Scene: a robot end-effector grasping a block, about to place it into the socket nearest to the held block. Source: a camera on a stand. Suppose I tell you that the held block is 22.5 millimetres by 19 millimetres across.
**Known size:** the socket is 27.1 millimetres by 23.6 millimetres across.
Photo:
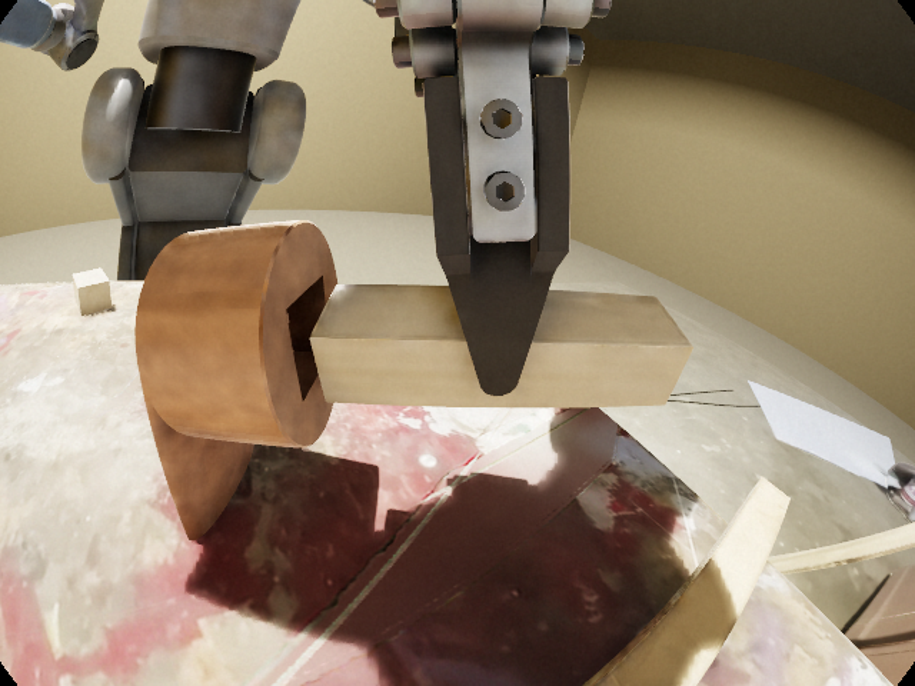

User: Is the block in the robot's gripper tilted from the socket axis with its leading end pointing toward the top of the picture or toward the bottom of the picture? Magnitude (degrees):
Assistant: up, 1°

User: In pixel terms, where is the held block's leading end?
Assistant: (330, 341)

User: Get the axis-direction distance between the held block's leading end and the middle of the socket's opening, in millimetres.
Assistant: 6 mm

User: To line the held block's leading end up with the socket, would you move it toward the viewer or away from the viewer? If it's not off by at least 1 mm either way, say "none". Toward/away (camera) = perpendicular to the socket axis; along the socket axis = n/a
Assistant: away

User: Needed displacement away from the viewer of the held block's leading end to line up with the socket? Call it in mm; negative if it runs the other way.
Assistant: +5

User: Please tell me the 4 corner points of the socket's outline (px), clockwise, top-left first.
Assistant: (286, 309), (322, 274), (331, 351), (302, 402)

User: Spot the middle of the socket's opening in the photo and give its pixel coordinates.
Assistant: (312, 334)

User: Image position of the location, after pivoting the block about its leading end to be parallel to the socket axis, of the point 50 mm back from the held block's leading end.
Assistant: (539, 343)

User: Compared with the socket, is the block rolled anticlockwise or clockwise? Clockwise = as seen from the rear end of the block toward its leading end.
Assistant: anticlockwise

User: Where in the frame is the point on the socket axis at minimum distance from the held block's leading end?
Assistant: (335, 334)

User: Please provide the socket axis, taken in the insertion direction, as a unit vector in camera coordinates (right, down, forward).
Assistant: [-1.00, -0.01, -0.03]

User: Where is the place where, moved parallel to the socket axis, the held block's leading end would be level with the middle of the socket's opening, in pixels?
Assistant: (305, 341)

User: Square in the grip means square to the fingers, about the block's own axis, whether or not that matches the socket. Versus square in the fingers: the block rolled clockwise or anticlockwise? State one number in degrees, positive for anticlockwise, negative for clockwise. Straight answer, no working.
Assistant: +9

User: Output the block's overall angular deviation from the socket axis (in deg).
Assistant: 1°
